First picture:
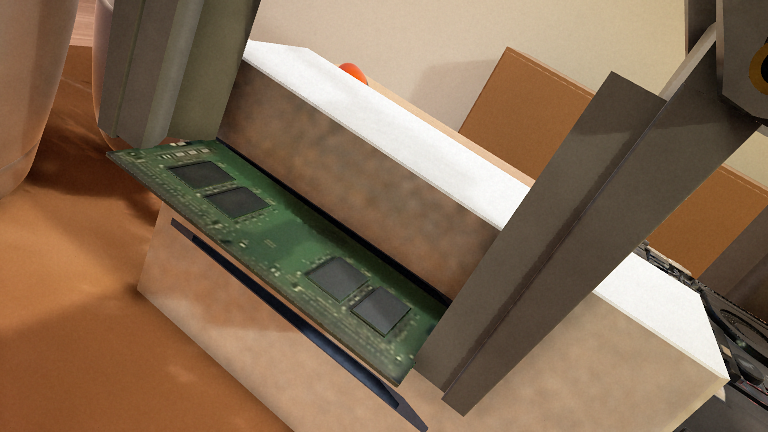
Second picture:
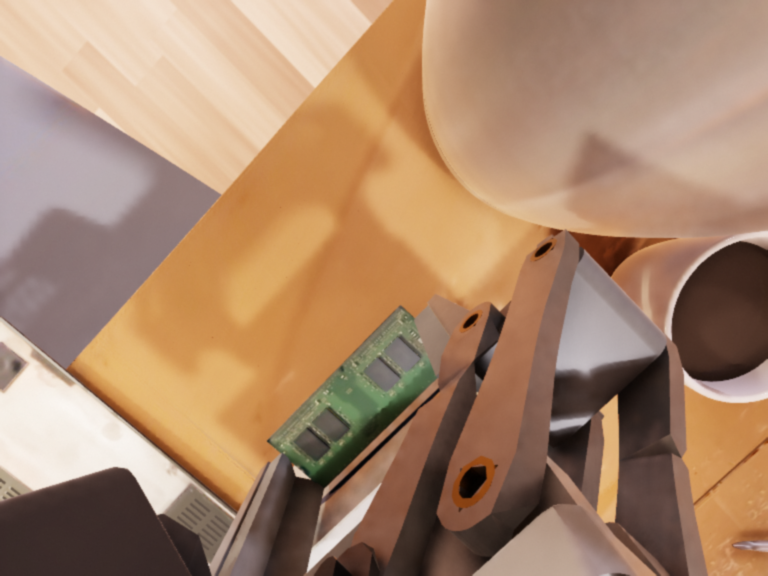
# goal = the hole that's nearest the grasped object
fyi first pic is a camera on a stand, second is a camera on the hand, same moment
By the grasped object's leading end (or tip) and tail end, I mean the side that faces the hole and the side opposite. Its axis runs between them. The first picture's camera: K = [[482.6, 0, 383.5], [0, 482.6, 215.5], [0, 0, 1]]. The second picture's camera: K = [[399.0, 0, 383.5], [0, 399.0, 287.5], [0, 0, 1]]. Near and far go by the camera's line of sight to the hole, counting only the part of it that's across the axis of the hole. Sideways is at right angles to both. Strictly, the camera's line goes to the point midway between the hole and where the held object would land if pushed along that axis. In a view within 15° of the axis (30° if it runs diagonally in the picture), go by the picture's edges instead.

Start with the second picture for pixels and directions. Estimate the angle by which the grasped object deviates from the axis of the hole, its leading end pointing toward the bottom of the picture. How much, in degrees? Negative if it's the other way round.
-1
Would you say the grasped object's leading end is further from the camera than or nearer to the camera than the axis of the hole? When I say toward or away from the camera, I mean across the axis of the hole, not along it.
Nearer
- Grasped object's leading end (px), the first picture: [323, 219]
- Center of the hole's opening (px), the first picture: [332, 224]
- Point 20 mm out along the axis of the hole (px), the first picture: [280, 247]
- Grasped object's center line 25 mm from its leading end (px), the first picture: [250, 252]
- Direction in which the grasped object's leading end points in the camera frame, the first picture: [0.43, -0.23, 0.87]
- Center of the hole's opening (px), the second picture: [396, 431]
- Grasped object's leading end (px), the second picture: [388, 425]
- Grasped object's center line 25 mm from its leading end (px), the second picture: [339, 380]
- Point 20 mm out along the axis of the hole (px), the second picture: [358, 396]
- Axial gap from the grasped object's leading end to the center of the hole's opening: 4.6 mm
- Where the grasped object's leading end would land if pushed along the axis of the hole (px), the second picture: [397, 433]
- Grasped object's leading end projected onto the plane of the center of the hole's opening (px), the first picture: [334, 215]
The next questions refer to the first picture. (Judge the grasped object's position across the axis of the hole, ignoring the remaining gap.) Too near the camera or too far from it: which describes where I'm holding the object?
Too near the camera.
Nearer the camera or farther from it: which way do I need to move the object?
Farther from it.
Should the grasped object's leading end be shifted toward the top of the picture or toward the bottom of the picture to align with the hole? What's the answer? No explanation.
Down
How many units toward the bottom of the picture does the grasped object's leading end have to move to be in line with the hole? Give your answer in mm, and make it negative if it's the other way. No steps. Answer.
+1.8
